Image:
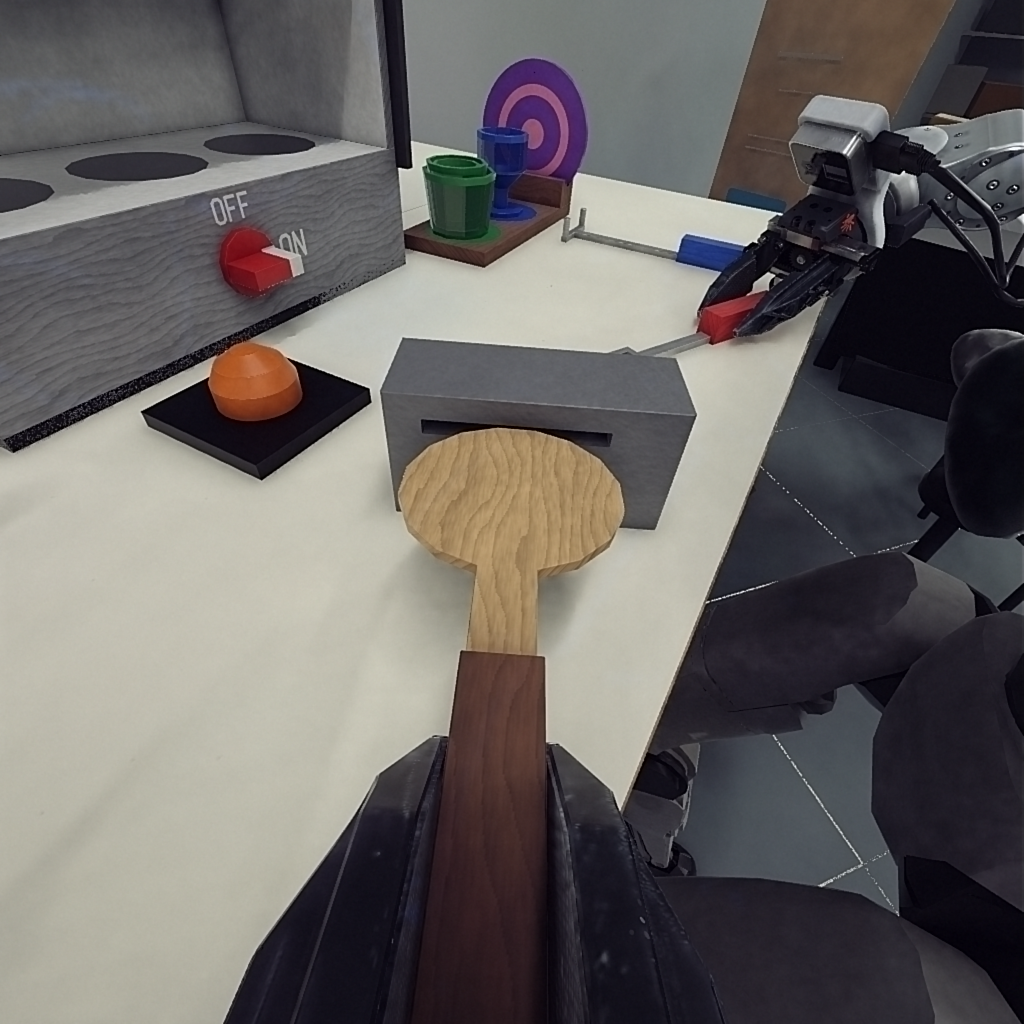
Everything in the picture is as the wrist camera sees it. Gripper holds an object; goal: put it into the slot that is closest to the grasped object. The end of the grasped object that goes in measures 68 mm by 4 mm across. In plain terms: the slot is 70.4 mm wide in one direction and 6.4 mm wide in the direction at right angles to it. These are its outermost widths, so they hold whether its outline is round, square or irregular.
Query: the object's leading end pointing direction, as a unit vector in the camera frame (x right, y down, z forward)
[0.04, -0.65, 0.76]
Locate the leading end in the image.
(516, 433)
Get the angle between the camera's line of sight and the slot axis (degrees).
35.8°
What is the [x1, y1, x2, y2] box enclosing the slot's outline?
[420, 419, 613, 447]
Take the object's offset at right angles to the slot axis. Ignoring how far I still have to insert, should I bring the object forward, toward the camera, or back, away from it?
I should bring it back.
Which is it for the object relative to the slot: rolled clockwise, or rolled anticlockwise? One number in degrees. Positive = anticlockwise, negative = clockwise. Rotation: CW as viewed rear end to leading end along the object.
-0.4
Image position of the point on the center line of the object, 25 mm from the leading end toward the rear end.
(513, 475)
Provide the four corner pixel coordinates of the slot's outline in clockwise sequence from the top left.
(420, 419), (613, 433), (609, 447), (421, 433)
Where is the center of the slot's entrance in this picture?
(516, 433)
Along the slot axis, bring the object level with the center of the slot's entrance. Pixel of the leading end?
(516, 427)
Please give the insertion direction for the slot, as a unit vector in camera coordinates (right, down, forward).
[0.04, -0.70, 0.72]
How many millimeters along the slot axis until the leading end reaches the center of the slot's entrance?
3.9 mm
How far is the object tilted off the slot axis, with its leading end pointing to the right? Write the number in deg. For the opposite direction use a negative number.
0.1
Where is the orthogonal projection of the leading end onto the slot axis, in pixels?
(516, 439)
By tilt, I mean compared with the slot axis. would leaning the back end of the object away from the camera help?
yes
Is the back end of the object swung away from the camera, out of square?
No
